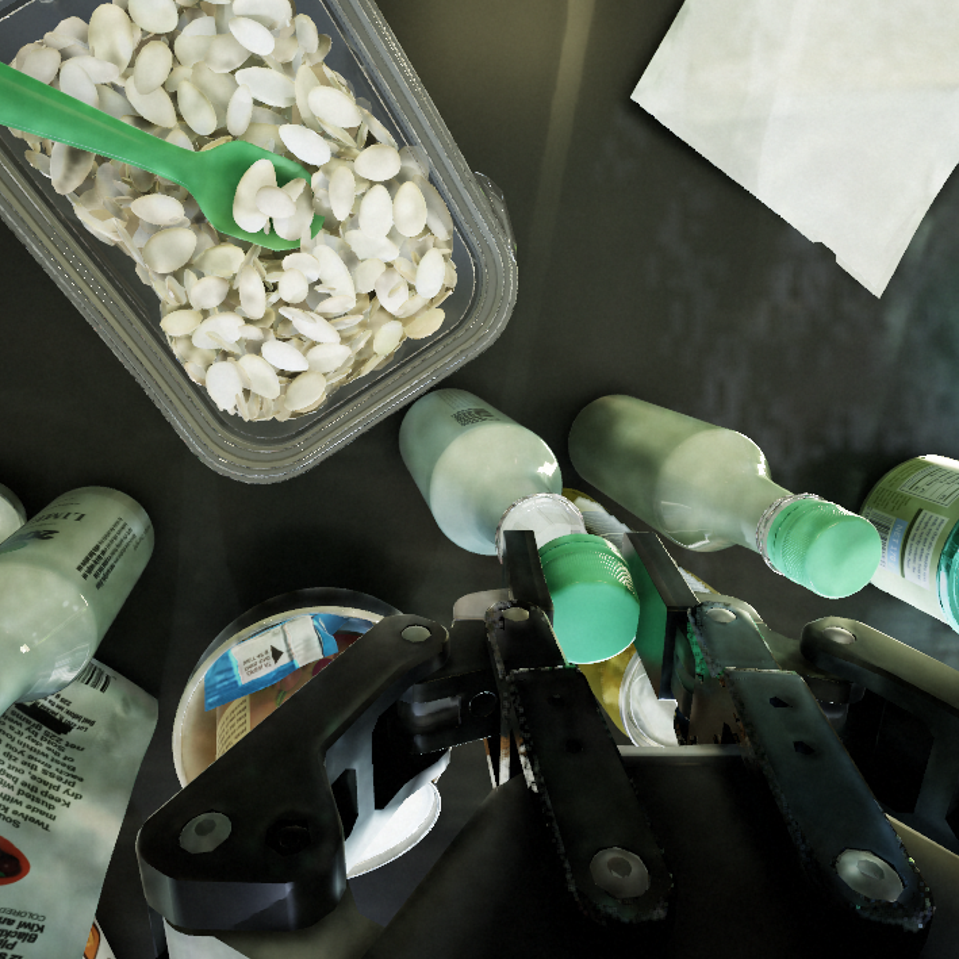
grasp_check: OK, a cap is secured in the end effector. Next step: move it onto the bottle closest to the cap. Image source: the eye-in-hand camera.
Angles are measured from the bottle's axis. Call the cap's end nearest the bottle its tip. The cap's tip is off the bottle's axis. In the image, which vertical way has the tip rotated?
Up
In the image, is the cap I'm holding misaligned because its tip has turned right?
Yes
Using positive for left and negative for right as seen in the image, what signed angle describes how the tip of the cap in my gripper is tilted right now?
-11°
